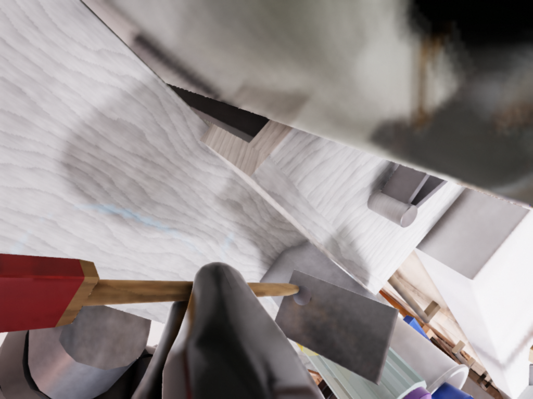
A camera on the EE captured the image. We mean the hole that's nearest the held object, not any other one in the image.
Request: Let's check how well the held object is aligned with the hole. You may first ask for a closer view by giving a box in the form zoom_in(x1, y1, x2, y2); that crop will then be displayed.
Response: zoom_in(240, 250, 340, 350)
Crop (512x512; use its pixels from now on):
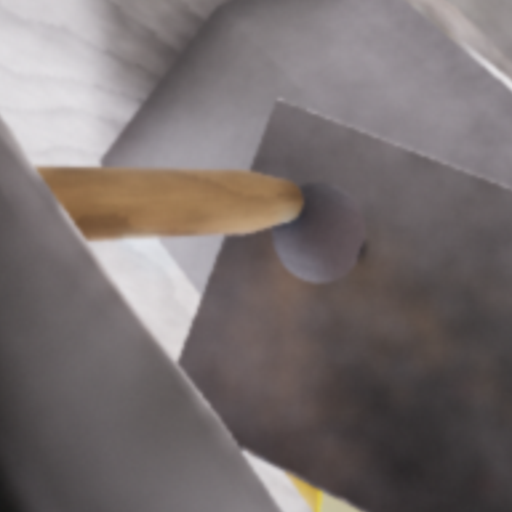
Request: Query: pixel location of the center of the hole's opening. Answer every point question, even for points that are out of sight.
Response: x=318, y=231
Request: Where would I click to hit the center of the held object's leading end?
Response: x=291, y=200
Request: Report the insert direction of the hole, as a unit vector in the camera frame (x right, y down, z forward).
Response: [0.36, 0.40, 0.85]
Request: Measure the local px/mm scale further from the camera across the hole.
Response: 11.7
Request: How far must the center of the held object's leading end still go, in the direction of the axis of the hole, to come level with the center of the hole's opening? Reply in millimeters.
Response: 0.8 mm
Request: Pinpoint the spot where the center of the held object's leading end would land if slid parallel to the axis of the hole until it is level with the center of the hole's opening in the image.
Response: x=294, y=201
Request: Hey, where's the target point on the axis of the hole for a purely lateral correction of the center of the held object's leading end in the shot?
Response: x=316, y=230
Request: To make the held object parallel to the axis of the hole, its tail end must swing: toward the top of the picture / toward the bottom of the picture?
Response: up
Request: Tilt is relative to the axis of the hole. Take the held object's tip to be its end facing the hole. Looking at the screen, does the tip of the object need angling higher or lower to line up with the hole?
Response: Lower
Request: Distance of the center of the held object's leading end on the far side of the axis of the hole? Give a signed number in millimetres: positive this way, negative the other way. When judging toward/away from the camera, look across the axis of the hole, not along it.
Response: 2.9
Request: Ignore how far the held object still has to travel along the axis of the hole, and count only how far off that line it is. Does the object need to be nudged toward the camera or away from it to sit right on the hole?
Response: Toward it
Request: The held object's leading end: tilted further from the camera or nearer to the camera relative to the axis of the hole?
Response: nearer
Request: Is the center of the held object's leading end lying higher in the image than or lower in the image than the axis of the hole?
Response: higher
